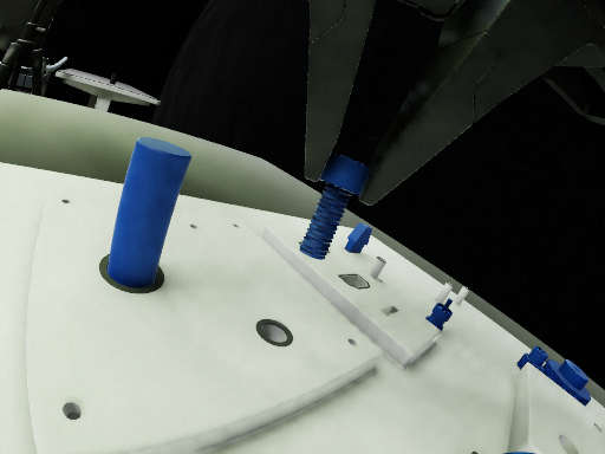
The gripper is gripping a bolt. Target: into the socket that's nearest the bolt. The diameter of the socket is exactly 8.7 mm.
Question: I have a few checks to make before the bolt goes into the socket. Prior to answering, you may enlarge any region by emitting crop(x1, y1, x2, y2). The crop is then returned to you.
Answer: crop(150, 150, 430, 430)
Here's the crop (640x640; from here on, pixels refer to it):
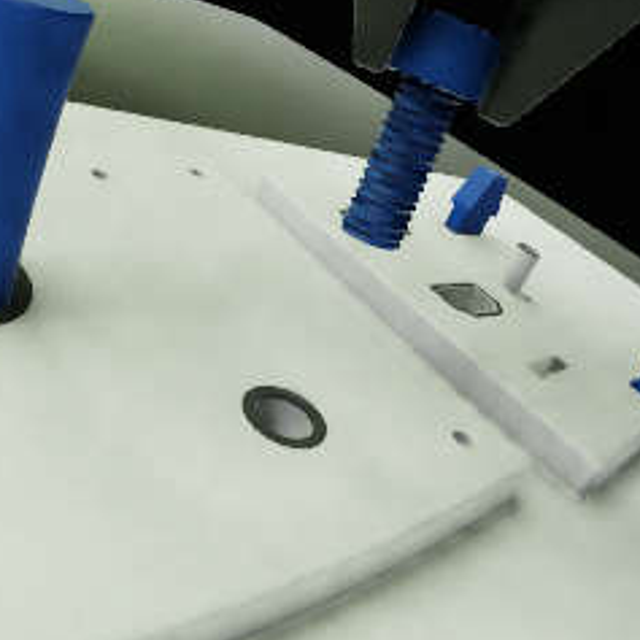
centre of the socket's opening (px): (285, 416)
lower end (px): (369, 236)
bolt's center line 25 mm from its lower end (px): (447, 50)
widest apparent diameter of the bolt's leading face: 64 px
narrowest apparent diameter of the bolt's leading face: 15 px
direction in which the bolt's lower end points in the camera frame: [-0.38, 0.91, 0.16]
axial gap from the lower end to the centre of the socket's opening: 28.0 mm
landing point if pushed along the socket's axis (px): (283, 401)

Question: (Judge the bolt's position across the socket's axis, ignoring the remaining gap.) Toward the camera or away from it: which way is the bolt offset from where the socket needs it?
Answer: Away

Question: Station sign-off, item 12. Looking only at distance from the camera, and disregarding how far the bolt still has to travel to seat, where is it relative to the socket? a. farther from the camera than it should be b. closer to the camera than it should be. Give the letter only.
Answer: a

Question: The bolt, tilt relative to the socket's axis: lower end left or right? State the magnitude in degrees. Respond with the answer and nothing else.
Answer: right, 4°

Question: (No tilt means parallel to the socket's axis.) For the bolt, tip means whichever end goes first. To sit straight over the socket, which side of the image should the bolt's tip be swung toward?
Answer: Left

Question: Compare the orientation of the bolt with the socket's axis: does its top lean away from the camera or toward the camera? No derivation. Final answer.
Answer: away
